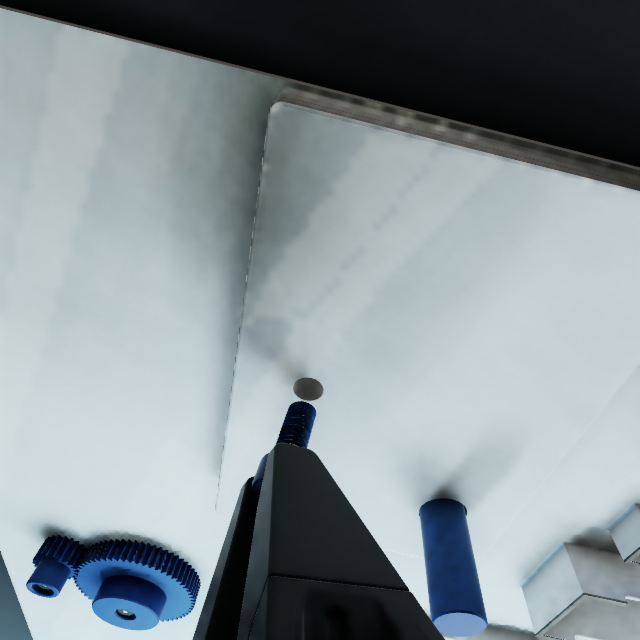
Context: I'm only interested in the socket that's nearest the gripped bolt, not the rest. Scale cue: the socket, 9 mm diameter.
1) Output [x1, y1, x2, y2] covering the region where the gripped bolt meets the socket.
[250, 340, 360, 450]
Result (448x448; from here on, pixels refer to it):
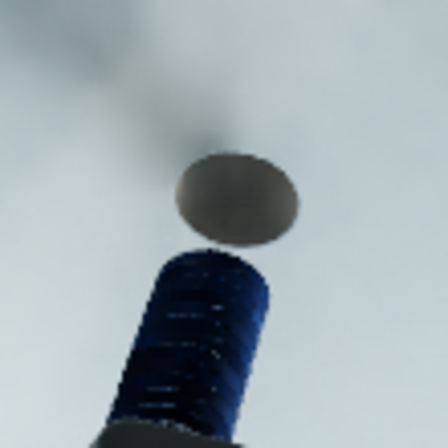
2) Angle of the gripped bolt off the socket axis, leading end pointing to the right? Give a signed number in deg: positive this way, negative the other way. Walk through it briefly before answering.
Leading end at (213, 289)
10 mm back along its center line: (180, 394)
If it were straight, that would be at (195, 397)
The difference has a component of 14.8 px to the left
At about 15.1 px/mm, that's 14.8 / 15.1 = 1.0 mm
Its rear end leans asin(1.0 / 10) = 6° that way, so its leading end points to the right
So: +6
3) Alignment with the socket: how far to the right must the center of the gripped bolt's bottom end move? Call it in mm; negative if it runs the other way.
+0.6
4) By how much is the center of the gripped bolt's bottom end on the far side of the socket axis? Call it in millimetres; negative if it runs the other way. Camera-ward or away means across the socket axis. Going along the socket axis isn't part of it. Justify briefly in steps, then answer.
Leading end at (213, 289), socket at (236, 201)
Gap along the axis ≈ 6.8 mm
Pushed straight in, it lands at (225, 222)
Its miss has a component of 23.0 px further from the camera
Scale that way ≈ 10.08 px/mm
Offset = 23.0 / 10.08 = 2.3 mm
So: +2.3
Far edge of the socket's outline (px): (229, 246)
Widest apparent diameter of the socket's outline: 123 px
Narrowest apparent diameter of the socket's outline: 91 px
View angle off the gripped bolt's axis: 46 degrees
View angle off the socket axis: 42 degrees
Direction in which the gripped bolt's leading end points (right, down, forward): [0.19, -0.52, 0.83]
